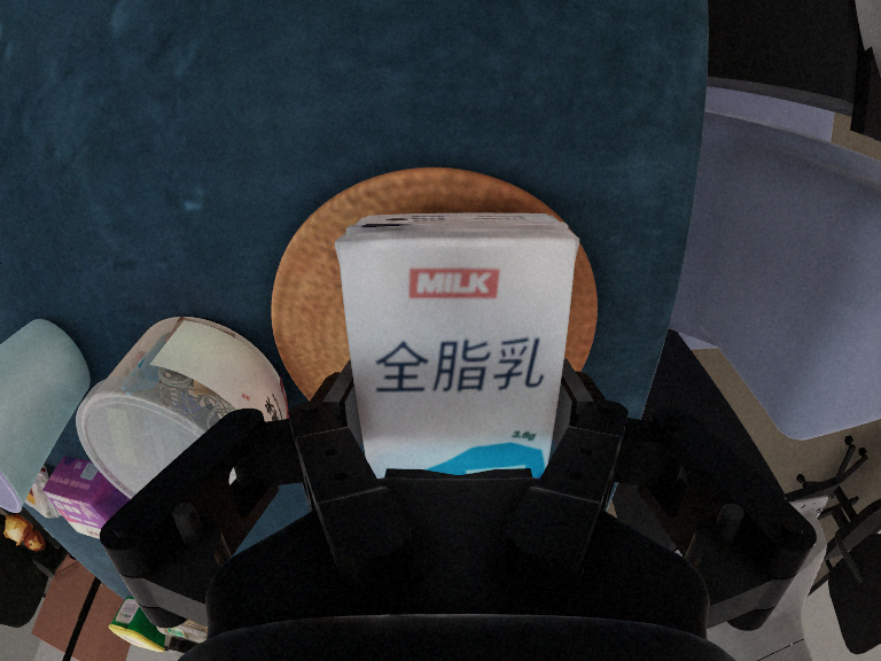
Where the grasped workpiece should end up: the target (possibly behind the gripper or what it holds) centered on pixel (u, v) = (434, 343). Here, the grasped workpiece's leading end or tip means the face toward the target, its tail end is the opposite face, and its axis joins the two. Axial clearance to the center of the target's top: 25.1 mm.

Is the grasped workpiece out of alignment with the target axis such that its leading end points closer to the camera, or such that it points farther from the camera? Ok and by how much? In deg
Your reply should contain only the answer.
7° farther

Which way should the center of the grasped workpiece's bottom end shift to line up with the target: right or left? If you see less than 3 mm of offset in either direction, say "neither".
Left

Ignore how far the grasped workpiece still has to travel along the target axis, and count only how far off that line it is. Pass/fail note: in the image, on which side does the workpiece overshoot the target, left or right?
Right

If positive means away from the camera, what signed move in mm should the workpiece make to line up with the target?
+14.0 mm

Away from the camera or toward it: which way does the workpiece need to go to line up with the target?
away

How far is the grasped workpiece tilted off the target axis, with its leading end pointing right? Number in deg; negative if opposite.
2
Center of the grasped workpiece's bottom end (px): (457, 349)
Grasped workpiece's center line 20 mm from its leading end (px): (457, 377)
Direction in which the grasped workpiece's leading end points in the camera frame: [0.03, -0.44, 0.90]
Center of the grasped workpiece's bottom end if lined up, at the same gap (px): (433, 378)
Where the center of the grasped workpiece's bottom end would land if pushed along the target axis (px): (455, 316)
